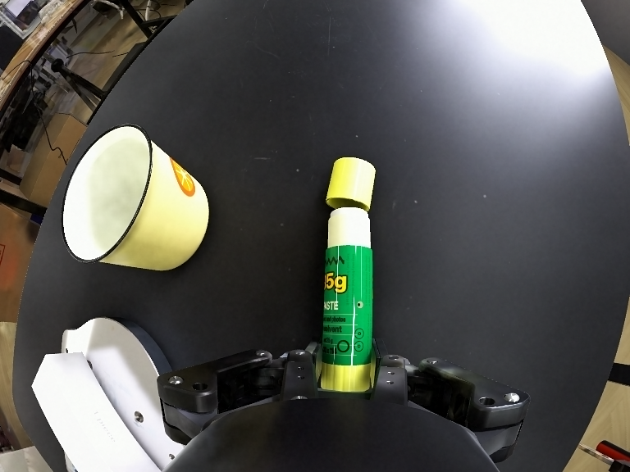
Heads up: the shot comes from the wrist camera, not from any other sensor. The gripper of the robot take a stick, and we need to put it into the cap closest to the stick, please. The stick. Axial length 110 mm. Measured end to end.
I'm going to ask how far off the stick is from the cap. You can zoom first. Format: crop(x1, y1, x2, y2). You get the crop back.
crop(210, 140, 420, 350)
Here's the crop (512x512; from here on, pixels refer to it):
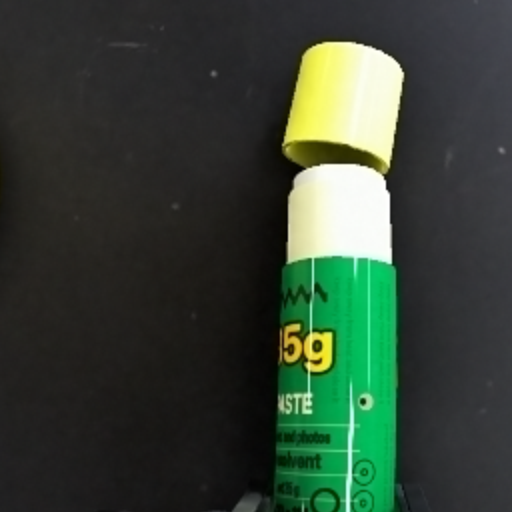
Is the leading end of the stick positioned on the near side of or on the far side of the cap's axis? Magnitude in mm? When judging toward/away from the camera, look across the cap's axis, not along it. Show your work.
Leading end at x=339, y=180, cap at x=335, y=160
Gap along the axis ≈ 6.7 mm
Pushed straight in, it lands at x=343, y=157
Its miss has a component of 4.1 px to the near side
Scale that way ≈ 1.14 px/mm
Offset = 4.1 / 1.14 = 3.6 mm
So: 3.6 mm to the near side
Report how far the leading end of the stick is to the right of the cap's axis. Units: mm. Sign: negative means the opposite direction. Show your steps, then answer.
Leading end at x=339, y=180, cap at x=335, y=160
Gap along the axis ≈ 6.7 mm
Pushed straight in, it lands at x=343, y=157
Its miss has a component of 7.9 px right
Scale that way ≈ 3.63 px/mm
Offset = 7.9 / 3.63 = 2.2 mm
So: 2.2
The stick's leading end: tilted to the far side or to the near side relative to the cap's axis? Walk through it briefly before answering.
If it were straight, the stick would be seen about 73° from end-on
It's seen about 68° from end-on
Its rear end leans 73 - 68 = 5° to the near side, so its leading end points to the far side
So: Far side
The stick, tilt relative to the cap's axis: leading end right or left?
Left
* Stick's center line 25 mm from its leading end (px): x=339, y=270
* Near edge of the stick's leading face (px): x=342, y=162
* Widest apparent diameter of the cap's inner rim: 98 px
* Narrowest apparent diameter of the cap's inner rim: 30 px
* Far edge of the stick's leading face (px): x=336, y=196
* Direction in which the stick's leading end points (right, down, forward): [0.04, -0.95, 0.30]
